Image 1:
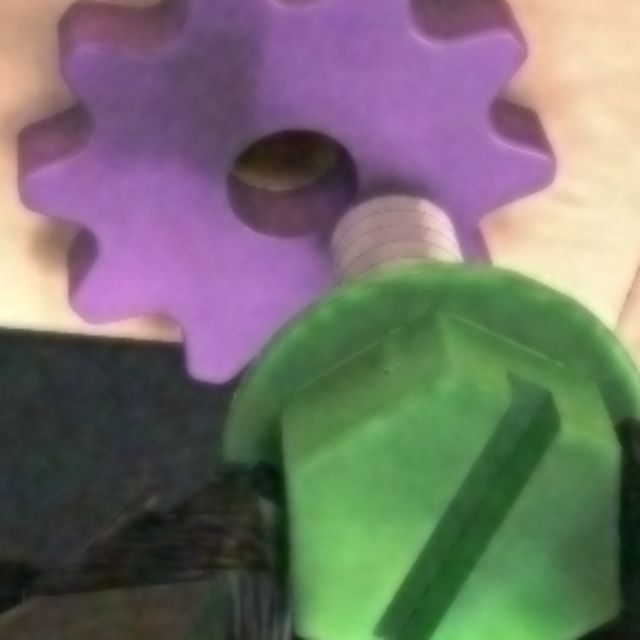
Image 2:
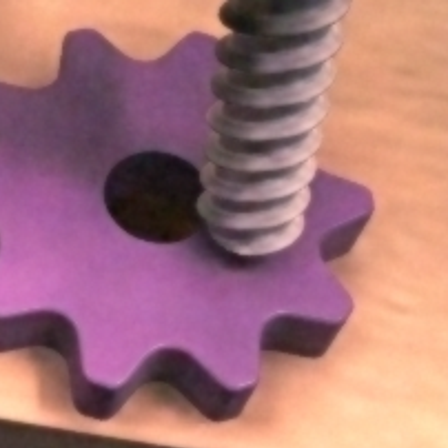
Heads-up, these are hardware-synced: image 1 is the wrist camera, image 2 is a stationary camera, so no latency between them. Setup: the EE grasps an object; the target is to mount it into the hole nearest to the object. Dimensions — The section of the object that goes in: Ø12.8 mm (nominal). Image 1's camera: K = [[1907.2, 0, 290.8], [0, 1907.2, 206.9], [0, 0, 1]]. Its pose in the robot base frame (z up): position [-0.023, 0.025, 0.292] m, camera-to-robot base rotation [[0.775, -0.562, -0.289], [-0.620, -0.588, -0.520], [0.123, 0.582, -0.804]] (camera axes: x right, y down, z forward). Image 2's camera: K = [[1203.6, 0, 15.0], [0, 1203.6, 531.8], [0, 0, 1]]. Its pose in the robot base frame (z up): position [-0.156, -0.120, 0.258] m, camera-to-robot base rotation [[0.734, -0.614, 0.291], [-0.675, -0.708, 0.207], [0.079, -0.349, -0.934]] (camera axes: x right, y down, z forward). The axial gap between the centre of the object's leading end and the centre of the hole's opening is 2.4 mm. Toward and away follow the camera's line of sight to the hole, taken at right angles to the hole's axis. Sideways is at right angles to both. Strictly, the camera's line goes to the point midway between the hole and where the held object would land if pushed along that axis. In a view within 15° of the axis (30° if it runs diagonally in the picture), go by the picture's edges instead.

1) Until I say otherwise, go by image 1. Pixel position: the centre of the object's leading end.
(398, 240)
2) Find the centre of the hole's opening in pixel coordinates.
(292, 185)
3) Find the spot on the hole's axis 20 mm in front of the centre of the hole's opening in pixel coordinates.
(319, 311)
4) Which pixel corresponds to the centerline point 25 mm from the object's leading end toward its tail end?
(421, 344)
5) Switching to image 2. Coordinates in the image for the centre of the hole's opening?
(157, 196)
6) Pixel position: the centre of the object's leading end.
(254, 225)
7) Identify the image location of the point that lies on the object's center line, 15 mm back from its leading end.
(273, 117)
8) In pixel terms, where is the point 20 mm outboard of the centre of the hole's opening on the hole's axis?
(193, 80)
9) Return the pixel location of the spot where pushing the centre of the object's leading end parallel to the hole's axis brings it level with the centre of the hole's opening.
(249, 237)
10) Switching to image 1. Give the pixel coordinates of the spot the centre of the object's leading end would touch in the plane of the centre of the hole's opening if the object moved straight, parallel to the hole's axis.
(394, 226)
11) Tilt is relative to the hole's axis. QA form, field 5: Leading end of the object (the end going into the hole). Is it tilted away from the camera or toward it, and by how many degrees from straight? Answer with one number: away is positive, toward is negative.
16°
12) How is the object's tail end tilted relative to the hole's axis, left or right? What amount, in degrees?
2° left
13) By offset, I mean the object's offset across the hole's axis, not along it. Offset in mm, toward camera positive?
-8.1 mm
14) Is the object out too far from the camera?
Yes
